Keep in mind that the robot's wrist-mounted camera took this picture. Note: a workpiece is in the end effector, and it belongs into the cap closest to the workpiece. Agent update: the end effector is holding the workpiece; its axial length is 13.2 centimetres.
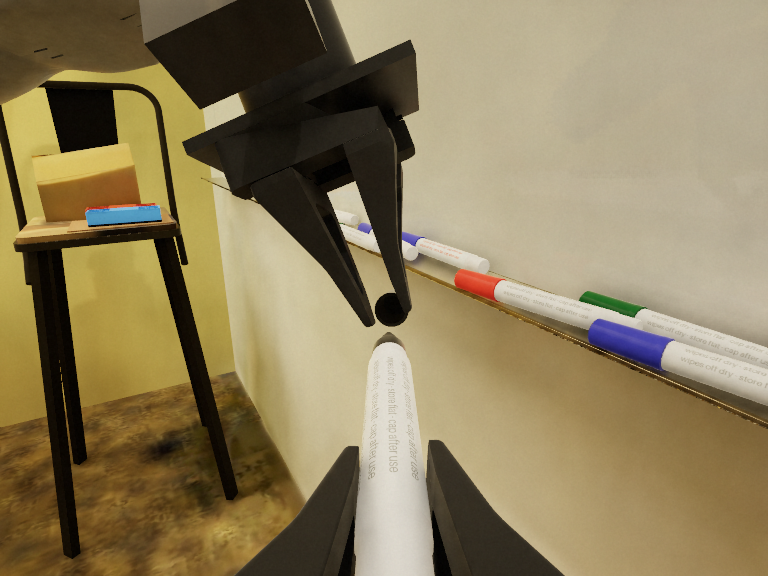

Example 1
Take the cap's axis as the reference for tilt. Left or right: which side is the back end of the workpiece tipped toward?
Right

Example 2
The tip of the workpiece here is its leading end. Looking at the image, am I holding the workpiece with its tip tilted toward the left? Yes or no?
Yes

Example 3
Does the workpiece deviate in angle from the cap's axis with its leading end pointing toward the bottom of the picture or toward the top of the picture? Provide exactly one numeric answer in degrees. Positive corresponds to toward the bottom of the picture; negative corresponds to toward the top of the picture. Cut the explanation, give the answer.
-11

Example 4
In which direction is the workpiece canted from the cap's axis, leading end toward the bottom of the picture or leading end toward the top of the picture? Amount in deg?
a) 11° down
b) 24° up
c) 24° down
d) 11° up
d

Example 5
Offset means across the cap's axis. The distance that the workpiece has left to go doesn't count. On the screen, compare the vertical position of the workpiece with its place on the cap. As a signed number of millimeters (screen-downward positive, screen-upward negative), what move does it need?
-6.9 mm

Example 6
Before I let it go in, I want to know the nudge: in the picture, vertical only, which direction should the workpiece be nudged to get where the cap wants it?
Up

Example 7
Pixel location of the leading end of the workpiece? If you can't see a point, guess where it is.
(388, 334)

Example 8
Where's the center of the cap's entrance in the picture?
(391, 309)

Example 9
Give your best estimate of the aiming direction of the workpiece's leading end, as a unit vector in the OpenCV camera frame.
[0.00, -0.26, 0.97]

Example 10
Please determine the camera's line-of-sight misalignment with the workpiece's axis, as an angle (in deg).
20

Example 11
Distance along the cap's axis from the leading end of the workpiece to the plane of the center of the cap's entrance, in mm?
Unclear from nearly end-on: roughly 28 to 53 mm. A look from the side would help.

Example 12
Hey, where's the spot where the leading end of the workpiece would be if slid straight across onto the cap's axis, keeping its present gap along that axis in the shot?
(386, 318)

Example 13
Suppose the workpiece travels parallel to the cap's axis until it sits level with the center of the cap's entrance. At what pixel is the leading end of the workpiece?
(393, 323)
